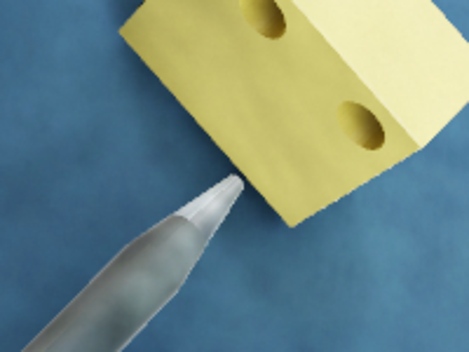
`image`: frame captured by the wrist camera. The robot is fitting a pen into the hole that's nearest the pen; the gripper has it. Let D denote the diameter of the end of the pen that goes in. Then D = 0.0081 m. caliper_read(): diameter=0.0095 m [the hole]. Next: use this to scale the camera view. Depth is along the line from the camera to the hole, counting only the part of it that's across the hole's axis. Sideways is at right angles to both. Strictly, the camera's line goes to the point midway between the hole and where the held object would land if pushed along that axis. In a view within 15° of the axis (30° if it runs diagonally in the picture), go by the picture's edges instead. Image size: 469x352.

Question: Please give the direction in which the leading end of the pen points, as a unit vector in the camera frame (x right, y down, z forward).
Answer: [0.55, -0.55, 0.63]
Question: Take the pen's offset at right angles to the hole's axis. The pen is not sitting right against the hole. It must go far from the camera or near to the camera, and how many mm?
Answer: Near to the camera, by 2 mm.
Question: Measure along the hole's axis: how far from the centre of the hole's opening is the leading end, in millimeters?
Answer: 22 mm
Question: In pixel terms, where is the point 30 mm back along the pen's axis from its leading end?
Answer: [112, 309]
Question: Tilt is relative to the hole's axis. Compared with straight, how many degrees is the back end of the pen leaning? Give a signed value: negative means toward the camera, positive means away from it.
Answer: -6°
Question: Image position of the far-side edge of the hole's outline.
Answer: [347, 137]
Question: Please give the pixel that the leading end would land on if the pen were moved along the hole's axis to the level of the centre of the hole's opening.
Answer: [323, 99]
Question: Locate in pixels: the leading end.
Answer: [236, 182]
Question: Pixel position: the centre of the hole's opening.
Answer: [360, 125]
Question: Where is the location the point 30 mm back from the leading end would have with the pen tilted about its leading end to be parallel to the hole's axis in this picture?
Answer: [100, 310]
